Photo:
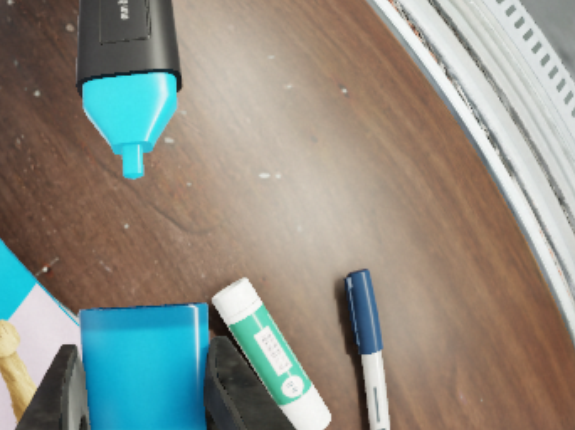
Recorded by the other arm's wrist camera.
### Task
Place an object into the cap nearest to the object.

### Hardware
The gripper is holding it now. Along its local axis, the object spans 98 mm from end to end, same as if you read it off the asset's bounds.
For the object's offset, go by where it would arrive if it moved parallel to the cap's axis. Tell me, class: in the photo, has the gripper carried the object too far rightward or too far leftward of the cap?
It has carried it too far leftward.
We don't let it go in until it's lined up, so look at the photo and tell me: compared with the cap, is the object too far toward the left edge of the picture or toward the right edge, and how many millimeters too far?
Toward the left edge, 0.6 mm
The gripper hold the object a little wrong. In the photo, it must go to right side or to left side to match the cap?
Right side
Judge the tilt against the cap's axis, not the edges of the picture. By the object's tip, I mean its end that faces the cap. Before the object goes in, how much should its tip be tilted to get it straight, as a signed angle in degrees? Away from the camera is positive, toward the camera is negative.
+8°
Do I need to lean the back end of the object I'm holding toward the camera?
Yes.
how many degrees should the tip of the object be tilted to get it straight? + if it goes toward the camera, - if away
-8°
